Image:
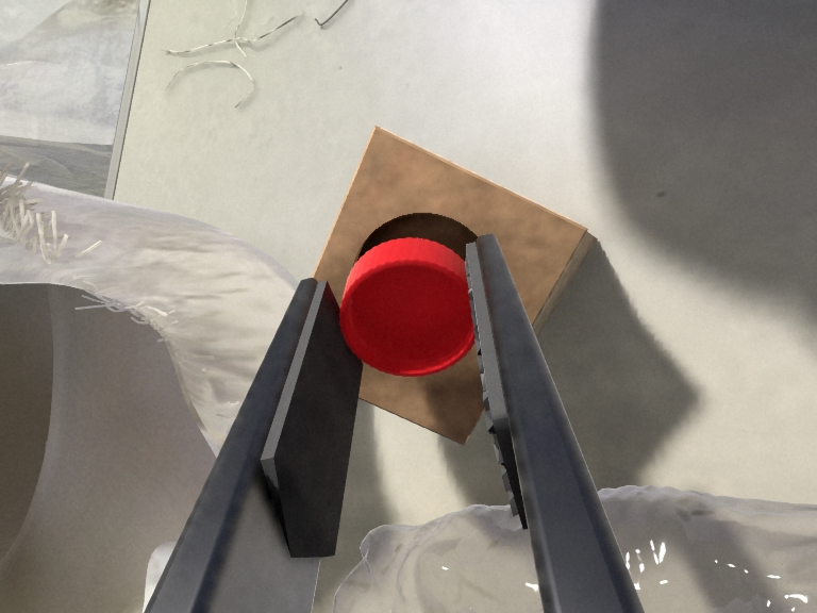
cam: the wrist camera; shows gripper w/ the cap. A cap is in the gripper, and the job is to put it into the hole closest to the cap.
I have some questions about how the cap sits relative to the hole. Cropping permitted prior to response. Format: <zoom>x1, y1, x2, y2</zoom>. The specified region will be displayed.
<zoom>200, 110, 530, 440</zoom>
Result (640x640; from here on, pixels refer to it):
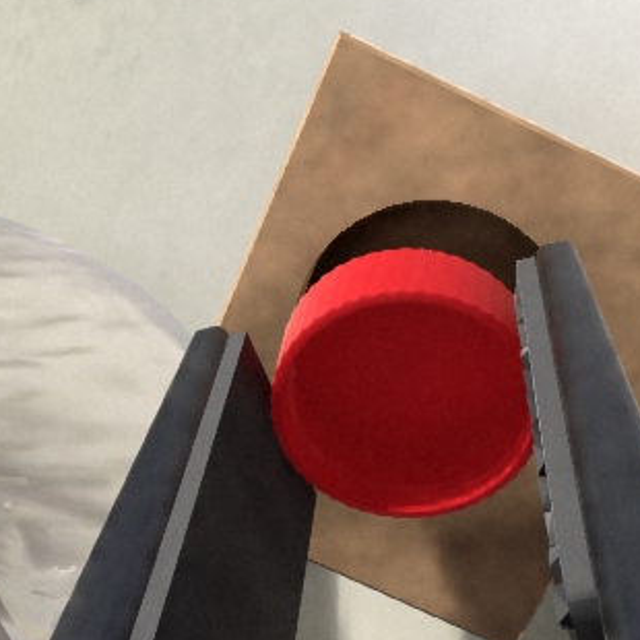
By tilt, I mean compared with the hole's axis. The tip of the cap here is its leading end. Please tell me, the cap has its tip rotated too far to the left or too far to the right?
Too far to the left.
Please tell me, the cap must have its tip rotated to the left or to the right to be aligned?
To the right.
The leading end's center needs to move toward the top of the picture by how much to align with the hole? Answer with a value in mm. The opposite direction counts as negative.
0.0
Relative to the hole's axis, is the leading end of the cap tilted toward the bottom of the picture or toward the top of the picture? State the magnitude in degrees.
16 degrees up
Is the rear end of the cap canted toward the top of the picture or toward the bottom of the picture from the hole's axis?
Down
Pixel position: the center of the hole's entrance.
(432, 341)
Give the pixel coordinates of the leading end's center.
(409, 359)
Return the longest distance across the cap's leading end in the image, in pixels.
254
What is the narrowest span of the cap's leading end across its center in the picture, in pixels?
217
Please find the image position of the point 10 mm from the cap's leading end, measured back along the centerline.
(407, 406)
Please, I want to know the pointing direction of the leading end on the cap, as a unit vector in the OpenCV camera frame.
[0.02, -0.54, 0.84]
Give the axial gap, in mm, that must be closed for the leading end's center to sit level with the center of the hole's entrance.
Unclear when looking along the axis: roughly 6 to 20 mm. A side view would settle it.
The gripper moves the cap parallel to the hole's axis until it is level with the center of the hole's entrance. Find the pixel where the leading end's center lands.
(414, 341)
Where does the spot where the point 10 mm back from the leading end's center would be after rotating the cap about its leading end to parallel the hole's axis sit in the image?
(403, 383)
